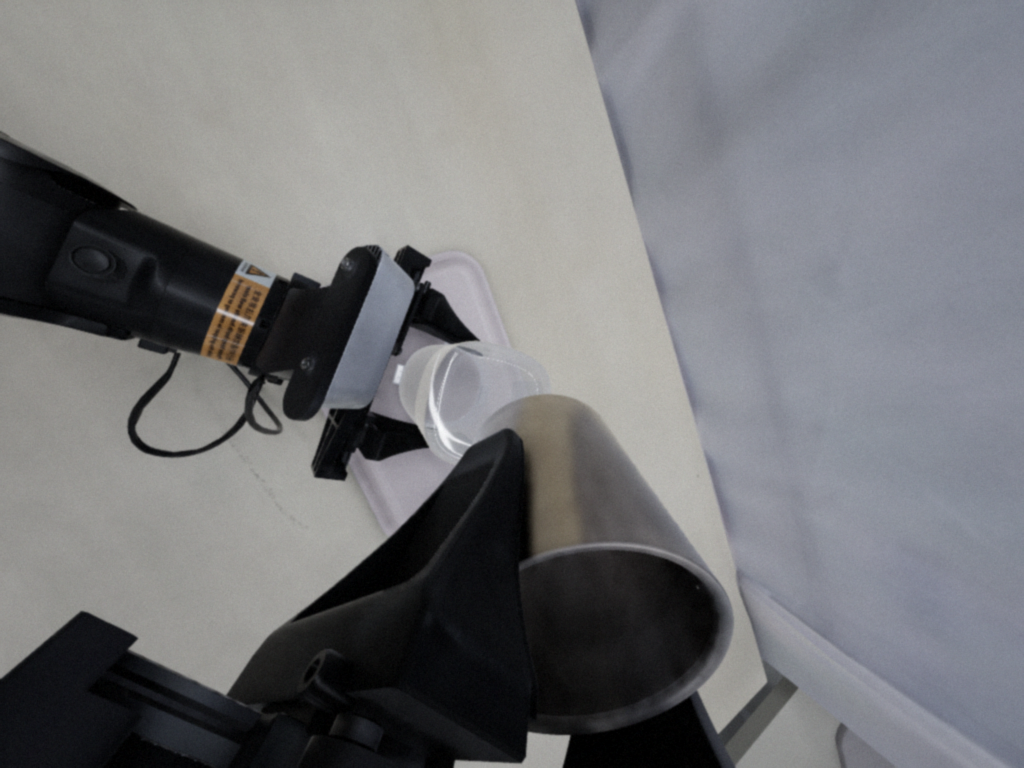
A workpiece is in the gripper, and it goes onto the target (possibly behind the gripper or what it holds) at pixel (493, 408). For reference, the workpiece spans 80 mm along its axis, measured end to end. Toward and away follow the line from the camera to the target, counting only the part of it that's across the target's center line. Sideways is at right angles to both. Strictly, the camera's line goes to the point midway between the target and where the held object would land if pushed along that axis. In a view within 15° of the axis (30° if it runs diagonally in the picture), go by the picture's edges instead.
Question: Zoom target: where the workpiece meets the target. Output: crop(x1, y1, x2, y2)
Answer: crop(360, 280, 790, 710)
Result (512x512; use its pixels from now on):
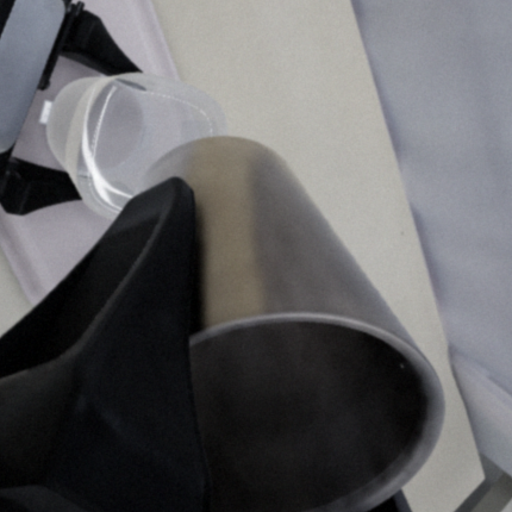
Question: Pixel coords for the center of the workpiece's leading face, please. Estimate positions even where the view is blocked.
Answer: [218, 217]
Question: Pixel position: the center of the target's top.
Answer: [159, 152]
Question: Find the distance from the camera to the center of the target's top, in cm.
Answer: 16.3 cm
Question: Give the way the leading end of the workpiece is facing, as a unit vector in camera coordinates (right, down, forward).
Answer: [-0.05, -0.35, 0.93]
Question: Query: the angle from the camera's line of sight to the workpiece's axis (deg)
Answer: 35
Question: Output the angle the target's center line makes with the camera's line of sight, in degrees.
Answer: 19
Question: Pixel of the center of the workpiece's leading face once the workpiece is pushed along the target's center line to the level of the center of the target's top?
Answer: [198, 203]
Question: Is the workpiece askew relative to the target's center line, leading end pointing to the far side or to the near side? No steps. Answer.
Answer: far side
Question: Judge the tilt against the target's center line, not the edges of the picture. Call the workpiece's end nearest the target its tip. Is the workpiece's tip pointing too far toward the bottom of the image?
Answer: No
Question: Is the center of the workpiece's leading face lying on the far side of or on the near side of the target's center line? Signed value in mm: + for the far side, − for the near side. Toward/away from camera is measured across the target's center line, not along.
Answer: 27.9
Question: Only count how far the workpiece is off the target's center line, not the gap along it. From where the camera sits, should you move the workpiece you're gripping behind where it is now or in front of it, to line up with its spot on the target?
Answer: In front
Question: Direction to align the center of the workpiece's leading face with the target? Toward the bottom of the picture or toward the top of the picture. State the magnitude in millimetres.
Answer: 10.9 mm up
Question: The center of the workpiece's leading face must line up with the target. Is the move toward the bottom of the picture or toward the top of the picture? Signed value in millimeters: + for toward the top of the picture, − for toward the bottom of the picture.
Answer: 10.9
